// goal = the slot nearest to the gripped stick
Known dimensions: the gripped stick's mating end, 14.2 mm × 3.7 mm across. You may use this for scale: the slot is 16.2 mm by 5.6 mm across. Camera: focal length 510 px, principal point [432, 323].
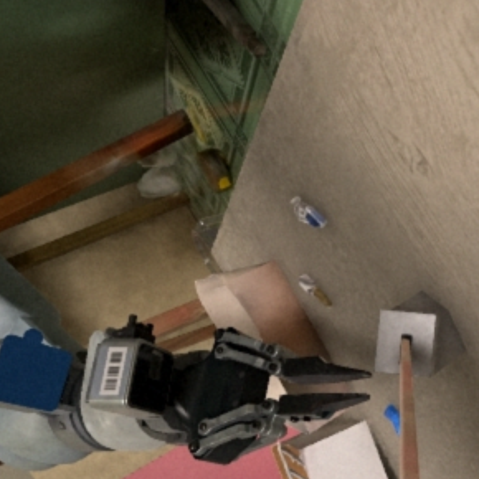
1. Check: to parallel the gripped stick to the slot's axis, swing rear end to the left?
Yes
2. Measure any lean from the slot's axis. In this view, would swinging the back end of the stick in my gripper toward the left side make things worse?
No
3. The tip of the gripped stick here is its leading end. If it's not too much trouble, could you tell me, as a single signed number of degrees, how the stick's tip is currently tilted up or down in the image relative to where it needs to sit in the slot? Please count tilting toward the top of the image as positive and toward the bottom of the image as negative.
+13.0°
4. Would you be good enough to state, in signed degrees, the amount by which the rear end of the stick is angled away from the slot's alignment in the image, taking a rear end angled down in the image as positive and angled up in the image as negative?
+13.0°
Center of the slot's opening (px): [405, 350]
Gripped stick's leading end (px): [404, 350]
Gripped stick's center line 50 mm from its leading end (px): [405, 378]
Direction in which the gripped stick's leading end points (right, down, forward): [-0.06, -0.17, 0.98]
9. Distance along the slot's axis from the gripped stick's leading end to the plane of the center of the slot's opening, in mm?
Can't tell exactly when looking along the axis: about 0 to 25 mm. A look from the side would settle it.
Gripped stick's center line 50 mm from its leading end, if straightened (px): [388, 350]
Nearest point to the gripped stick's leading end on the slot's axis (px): [404, 350]
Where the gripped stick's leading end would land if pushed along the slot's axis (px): [405, 350]
